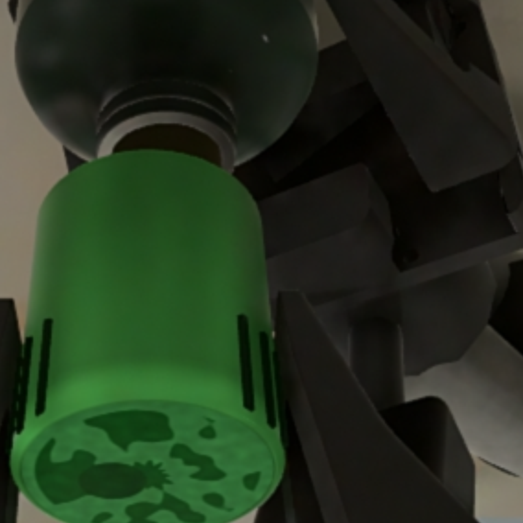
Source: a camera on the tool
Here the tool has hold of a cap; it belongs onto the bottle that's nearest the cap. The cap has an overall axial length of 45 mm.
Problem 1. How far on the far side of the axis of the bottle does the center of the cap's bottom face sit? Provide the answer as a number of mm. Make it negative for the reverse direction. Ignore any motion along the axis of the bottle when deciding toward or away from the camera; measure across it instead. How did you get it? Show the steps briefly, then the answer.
Leading end at (149, 232), bottle at (166, 165)
Gap along the axis ≈ 23.4 mm
Pushed straight on, it lands at (150, 130)
Its miss has a component of 34.2 px closer to the camera
Scale that way ≈ 3.87 px/mm
Offset = 34.2 / 3.87 = 8.8 mm
=> -8.8

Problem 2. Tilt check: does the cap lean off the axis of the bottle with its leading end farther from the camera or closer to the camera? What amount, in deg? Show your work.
If it were straight, the cap would be seen about 51° from end-on
It's seen about 46° from end-on
Its back end leans 51 - 46 = 5° closer to the camera, so its leading end points farther from the camera
=> Farther, 5°

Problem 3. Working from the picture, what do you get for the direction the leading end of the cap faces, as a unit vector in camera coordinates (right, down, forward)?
[-0.02, -0.72, 0.70]

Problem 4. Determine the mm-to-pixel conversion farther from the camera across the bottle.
3.7

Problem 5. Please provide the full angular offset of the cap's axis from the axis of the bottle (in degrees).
5°
